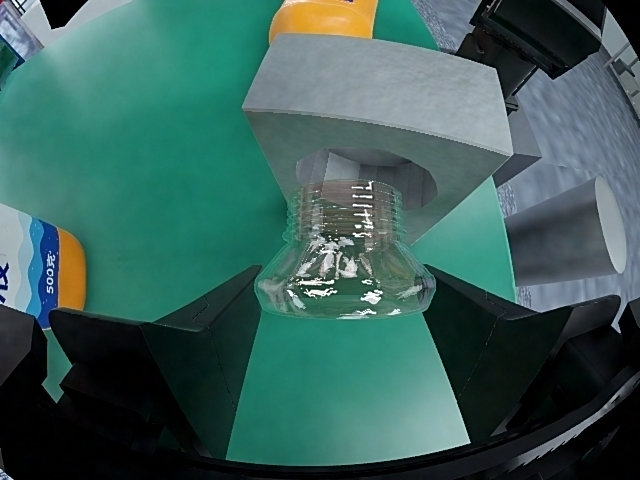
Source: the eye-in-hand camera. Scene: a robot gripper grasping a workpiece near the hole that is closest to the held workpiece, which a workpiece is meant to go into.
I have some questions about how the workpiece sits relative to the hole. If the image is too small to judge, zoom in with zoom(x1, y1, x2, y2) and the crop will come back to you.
zoom(210, 60, 520, 370)
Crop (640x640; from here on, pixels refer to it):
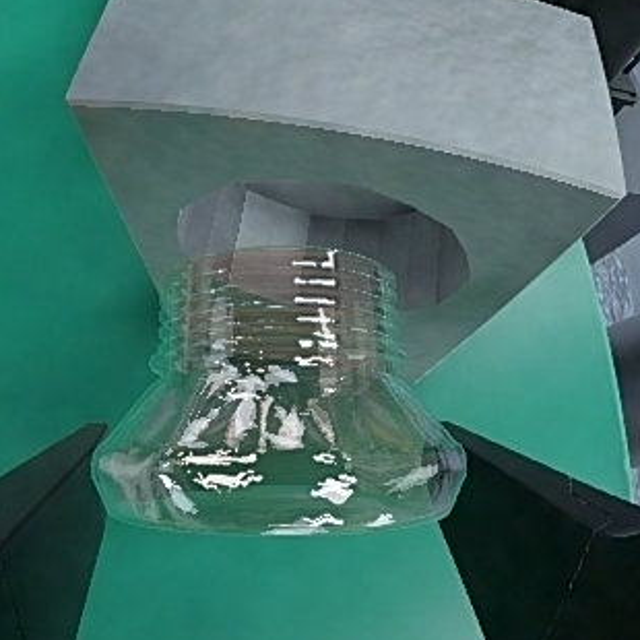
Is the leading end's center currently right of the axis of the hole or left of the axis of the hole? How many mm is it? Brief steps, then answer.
Leading end at (277, 285), hole at (321, 260)
Gap along the axis ≈ 6.0 mm
Pushed straight in, it lands at (282, 256)
Its miss has a component of 38.4 px left
Scale that way ≈ 5.28 px/mm
Offset = 38.4 / 5.28 = 7.3 mm
Answer: Left, 7.3 mm
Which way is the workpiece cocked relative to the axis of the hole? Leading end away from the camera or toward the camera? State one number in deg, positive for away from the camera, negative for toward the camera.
-5
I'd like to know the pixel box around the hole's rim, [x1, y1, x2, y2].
[176, 179, 468, 314]
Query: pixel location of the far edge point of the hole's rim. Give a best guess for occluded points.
(309, 309)
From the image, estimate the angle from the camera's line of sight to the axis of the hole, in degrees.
65 deg
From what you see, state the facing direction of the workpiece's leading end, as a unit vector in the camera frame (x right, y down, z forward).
[0.00, -0.99, 0.15]
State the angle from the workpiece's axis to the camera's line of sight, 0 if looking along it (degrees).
73 deg
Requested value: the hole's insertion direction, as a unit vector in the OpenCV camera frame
[0.19, -0.96, 0.21]
